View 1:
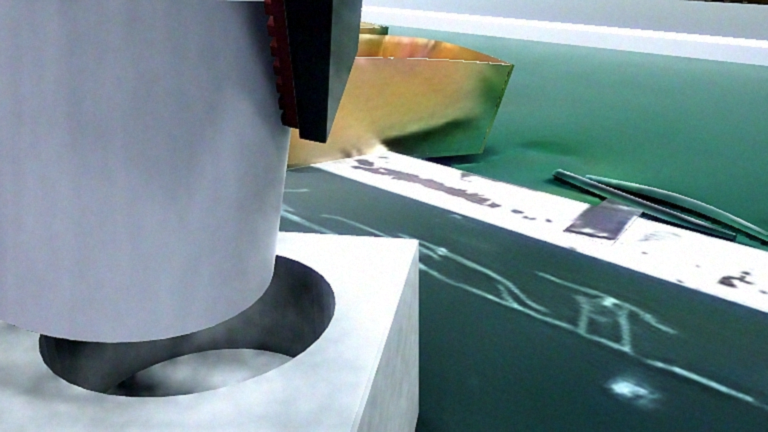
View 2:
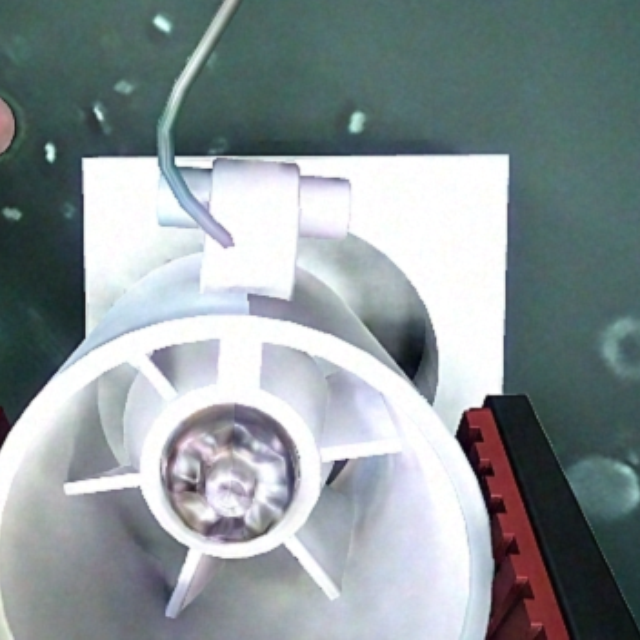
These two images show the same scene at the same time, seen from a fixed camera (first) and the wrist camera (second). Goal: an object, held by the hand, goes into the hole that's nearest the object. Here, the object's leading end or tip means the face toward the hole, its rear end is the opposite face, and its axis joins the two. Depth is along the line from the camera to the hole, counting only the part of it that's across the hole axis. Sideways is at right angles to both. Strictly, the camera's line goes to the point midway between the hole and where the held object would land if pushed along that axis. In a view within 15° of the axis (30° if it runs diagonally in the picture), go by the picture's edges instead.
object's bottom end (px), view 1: (127, 258)
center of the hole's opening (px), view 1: (193, 310)
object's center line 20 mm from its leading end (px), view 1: (129, 162)
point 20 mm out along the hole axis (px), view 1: (181, 218)
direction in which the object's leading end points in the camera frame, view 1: [-0.16, 0.90, 0.40]
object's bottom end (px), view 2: (230, 394)
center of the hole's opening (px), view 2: (291, 358)
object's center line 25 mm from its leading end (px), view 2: (230, 451)
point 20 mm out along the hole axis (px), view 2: (279, 392)
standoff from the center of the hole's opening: 13 mm
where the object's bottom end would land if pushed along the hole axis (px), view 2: (241, 373)
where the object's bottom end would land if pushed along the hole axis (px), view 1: (137, 315)

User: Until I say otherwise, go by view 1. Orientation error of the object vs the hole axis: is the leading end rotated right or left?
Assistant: left

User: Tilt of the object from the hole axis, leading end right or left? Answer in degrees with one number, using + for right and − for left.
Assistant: -9.2

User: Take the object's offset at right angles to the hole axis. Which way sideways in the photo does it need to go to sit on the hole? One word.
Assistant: right

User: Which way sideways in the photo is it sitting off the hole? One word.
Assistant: left

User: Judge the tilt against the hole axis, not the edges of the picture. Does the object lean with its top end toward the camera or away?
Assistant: toward

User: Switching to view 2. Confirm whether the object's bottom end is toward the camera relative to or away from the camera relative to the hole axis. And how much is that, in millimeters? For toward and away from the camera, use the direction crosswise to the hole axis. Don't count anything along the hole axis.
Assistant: away, 7 mm
